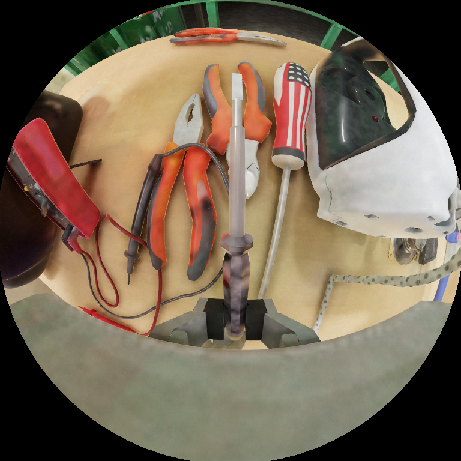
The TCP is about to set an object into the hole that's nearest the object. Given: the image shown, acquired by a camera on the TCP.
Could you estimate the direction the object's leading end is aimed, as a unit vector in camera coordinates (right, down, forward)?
[0.01, 0.90, 0.43]
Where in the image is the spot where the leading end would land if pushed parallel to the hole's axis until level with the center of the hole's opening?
(234, 337)
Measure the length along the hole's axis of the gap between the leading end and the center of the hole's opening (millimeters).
4.6
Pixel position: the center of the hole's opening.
(222, 336)
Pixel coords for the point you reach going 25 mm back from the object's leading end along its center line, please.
(235, 314)
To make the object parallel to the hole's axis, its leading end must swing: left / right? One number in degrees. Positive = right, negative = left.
0.7
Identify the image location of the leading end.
(234, 334)
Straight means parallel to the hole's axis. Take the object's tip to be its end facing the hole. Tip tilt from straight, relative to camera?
3.3° toward the camera.
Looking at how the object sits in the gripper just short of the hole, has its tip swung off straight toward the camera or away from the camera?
Its tip has swung 3.3° toward the camera.
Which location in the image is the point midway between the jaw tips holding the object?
(235, 308)
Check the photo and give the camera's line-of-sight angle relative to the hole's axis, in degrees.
23.9
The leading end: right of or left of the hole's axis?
Right
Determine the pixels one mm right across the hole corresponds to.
1.5
